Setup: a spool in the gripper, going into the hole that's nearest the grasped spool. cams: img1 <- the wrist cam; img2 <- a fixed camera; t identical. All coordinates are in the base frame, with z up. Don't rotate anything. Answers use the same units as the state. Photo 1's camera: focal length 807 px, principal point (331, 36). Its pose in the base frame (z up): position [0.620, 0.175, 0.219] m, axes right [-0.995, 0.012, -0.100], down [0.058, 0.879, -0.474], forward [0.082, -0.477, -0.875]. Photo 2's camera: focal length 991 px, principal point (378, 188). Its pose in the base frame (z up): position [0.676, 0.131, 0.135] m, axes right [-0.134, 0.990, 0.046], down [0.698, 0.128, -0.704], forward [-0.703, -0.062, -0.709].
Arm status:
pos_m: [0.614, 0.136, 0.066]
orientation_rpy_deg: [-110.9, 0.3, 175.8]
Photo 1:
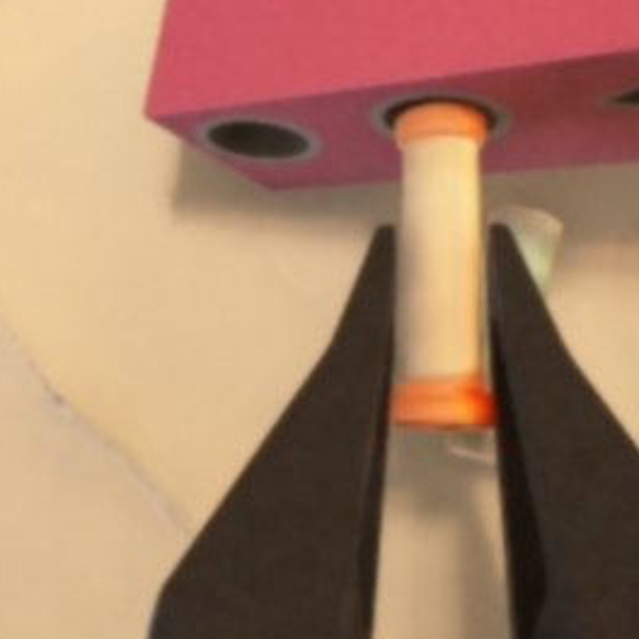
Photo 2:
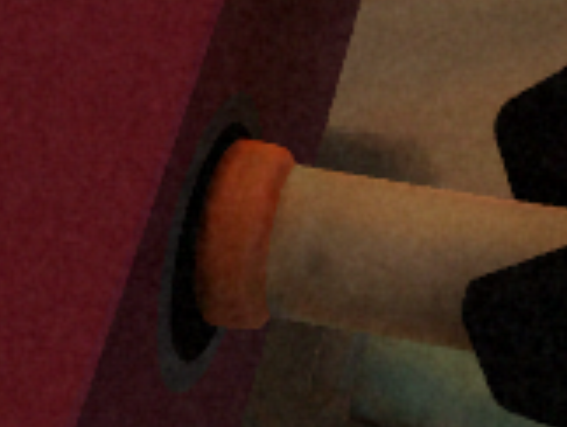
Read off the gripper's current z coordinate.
0.066 m
